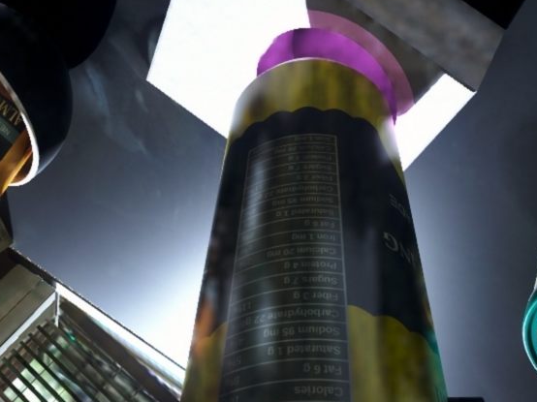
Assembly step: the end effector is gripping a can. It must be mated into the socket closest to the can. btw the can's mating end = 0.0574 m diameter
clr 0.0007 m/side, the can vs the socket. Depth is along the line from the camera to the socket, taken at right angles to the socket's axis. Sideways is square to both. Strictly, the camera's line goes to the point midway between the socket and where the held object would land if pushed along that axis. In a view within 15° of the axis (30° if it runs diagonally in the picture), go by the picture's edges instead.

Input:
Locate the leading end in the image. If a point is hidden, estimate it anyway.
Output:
(311, 115)
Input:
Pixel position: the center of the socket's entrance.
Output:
(323, 98)
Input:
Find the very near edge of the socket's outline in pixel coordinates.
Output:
(363, 48)
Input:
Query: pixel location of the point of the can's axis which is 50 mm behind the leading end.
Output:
(312, 210)
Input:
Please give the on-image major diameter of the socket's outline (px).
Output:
154 px
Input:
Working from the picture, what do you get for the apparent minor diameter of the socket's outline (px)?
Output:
117 px
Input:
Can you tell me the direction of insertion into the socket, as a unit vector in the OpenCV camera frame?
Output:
[0.45, -0.55, 0.70]
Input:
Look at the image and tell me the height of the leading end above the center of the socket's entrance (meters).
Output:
0.0121 m
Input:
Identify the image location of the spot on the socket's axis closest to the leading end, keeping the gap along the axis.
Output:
(309, 114)
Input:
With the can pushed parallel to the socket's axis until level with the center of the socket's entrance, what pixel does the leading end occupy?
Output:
(324, 98)
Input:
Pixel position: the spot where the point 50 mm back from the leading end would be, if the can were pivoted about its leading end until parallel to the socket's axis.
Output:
(241, 201)
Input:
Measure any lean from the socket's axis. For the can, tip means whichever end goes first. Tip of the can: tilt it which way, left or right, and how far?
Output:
21° to the right
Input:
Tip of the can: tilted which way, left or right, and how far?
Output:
21° to the left
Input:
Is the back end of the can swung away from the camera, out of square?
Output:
No
